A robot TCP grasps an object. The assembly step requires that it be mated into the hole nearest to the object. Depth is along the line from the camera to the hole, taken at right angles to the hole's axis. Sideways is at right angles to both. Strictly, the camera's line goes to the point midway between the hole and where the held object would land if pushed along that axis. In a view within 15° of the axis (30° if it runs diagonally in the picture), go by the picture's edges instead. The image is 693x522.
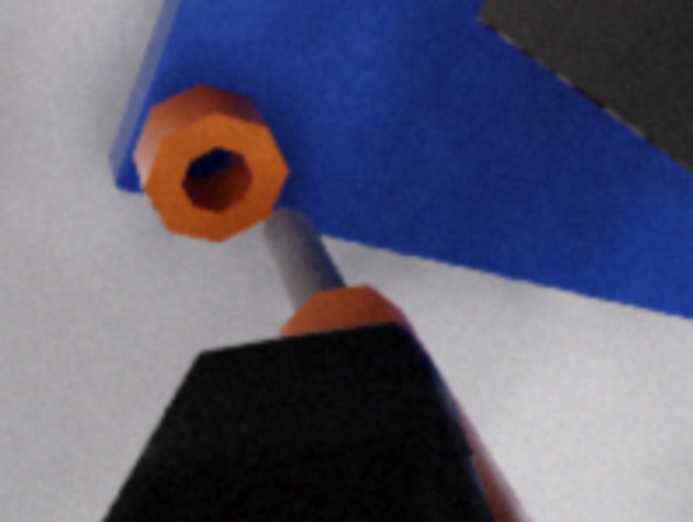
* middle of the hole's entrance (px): (217, 180)
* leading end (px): (280, 218)
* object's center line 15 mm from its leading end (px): (308, 276)
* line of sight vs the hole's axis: 29°
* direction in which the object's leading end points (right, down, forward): [-0.27, -0.39, 0.88]
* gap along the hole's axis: 13.1 mm
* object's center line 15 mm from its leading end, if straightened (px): (310, 277)
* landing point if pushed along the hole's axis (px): (257, 175)
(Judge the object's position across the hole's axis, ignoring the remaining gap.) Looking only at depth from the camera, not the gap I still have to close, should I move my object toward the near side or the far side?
Toward the near side.
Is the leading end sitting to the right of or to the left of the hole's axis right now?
right
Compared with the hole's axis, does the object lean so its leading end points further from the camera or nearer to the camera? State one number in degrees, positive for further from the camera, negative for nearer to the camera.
1
